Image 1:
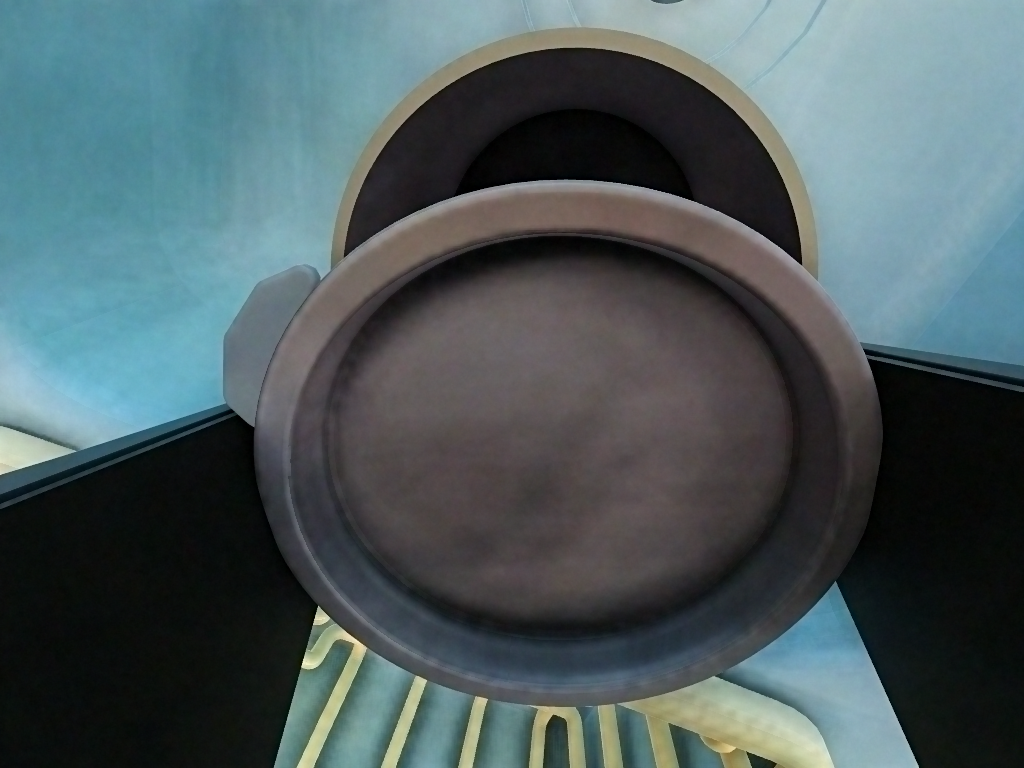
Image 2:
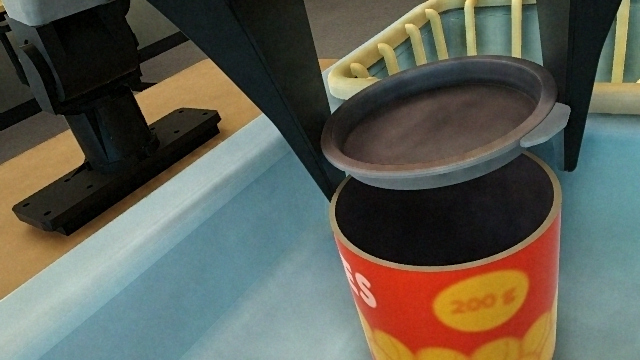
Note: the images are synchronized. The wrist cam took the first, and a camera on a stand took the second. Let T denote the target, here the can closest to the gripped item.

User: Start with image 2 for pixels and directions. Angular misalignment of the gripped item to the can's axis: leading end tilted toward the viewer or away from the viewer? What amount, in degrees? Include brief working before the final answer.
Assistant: Leading end at [435, 130]
10 mm back along its center line: [428, 100]
If it were straight, that would be at [431, 99]
The difference has a component of 0.4 px toward the viewer
At about 1.43 px/mm, that's 0.4 / 1.43 = 0.3 mm
Its rear end leans asin(0.3 / 10) = 2° that way, so its leading end points away from the viewer
Answer: 2 degrees away

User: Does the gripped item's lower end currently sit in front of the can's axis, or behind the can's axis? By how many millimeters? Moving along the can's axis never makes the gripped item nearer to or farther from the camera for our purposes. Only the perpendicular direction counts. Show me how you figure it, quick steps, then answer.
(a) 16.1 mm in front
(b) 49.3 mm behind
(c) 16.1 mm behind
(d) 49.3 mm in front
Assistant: Image 2: leading end at [435, 130], can at [437, 193]
Image 1: leading end at [553, 468], can at [556, 317]
Let g be the gap along the axis, d the offset away from image 2's camera, and s the offset to the right in image 2
s ≈ 1.6 mm
In image 2 it looks 18.4 mm out along the axis: 0.82 g + 0.57 d = 18.4
In image 1 it looks 18.6 mm out along the axis: 0.3 g + 0.92 d + 0.26 s = 18.6
Solving: g = 11.2 mm, d = 16.1 mm
Answer: c

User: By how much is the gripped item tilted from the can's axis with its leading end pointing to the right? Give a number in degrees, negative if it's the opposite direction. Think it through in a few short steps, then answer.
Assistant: Leading end at [435, 130]
10 mm back along its center line: [428, 100]
If it were straight, that would be at [431, 99]
The difference has a component of 3.5 px to the left
At about 3.63 px/mm, that's 3.5 / 3.63 = 1.0 mm
Its rear end leans asin(1.0 / 10) = 6° that way, so its leading end points to the right
Answer: 6

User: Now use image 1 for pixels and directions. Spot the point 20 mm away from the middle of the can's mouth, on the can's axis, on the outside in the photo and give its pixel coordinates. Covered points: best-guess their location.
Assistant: [545, 381]

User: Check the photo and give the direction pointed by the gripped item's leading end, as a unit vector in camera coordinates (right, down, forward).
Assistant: [0.05, -0.39, 0.92]

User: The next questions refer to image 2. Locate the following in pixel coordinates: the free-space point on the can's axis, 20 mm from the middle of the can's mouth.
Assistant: [429, 130]

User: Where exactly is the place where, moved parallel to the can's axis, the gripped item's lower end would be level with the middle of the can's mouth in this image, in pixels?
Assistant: [439, 163]

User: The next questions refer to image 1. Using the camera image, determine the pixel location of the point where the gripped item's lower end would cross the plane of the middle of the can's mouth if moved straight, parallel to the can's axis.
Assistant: [557, 423]

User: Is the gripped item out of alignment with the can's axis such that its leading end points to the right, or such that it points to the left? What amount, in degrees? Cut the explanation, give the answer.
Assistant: 5 degrees left

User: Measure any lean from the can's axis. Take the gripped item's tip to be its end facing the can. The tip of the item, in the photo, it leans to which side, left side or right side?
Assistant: left

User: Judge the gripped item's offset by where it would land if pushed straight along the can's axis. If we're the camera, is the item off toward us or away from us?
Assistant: away from us

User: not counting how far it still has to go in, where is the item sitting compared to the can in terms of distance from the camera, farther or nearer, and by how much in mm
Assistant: farther, 16.0 mm
